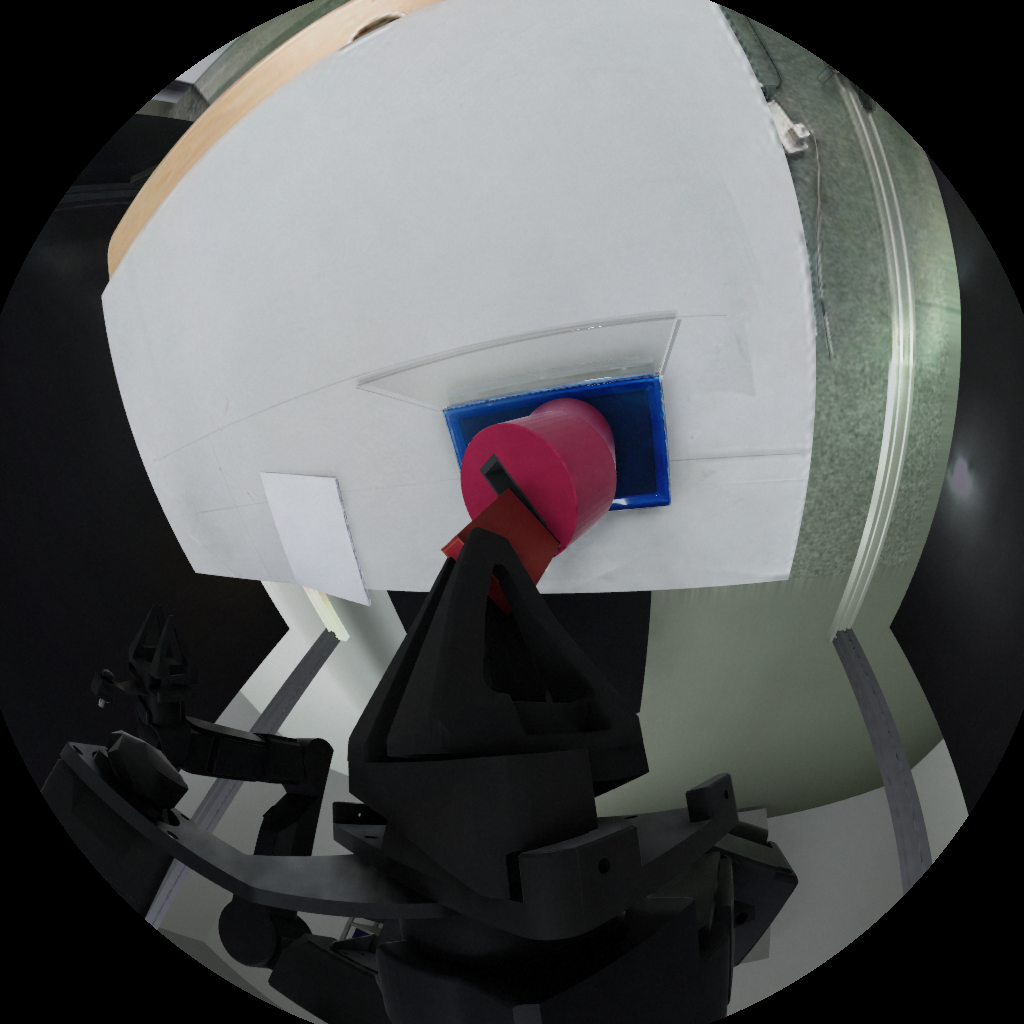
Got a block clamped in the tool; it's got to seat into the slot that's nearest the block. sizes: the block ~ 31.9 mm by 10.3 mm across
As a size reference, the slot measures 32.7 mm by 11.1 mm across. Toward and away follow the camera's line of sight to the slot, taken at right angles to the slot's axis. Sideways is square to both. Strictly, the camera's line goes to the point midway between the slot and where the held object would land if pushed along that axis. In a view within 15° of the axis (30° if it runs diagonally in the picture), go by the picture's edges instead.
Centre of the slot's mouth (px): (511, 496)
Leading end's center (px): (528, 521)
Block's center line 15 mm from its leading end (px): (514, 538)
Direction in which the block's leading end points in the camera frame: [0.39, -0.42, 0.82]
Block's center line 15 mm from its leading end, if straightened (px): (505, 535)
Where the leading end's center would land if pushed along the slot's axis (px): (537, 515)
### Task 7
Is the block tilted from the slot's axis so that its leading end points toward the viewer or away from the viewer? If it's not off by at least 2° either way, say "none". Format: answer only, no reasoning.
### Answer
Away
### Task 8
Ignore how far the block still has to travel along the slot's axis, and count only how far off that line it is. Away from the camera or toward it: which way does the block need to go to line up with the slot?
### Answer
away
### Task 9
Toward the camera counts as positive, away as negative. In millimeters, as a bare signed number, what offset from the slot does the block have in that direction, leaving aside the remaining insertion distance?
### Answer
7.4
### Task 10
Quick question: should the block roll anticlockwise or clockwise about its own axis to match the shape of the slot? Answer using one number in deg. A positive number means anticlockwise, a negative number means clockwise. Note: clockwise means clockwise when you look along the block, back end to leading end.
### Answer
1
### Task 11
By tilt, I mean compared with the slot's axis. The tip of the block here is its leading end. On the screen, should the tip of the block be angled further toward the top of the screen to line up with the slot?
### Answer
No
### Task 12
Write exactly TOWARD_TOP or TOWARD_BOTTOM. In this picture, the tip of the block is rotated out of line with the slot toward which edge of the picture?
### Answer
TOWARD_TOP
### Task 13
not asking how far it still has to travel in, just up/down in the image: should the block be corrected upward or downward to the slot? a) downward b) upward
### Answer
b
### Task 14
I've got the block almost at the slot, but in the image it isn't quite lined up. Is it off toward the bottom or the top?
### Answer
bottom
